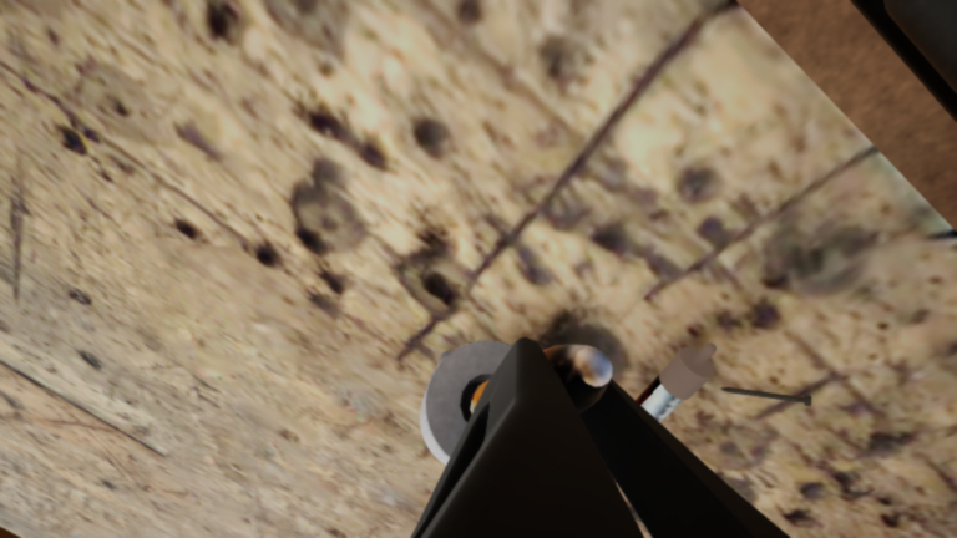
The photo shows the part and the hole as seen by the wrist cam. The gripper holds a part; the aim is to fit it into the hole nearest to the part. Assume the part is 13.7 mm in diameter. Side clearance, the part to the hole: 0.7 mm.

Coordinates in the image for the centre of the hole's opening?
[490, 403]

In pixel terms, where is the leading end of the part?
[496, 407]

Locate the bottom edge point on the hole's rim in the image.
[490, 435]

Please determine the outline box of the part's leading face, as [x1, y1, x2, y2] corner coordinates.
[470, 379, 522, 437]

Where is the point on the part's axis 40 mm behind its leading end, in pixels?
[574, 378]

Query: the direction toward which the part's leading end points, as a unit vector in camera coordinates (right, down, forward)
[-0.30, 0.37, 0.88]

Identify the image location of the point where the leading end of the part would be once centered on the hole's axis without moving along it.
[493, 400]

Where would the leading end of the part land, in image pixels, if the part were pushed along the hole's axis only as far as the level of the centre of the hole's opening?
[492, 410]

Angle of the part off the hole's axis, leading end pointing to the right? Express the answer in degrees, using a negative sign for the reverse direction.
-9

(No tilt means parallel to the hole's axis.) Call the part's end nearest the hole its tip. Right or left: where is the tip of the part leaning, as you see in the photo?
left

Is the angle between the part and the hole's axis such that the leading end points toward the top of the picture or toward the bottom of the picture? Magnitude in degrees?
Down, 1 degree

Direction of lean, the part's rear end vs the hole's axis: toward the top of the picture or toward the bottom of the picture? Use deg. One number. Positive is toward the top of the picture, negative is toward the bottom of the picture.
1

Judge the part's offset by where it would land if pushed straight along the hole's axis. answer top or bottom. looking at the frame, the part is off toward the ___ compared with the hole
bottom
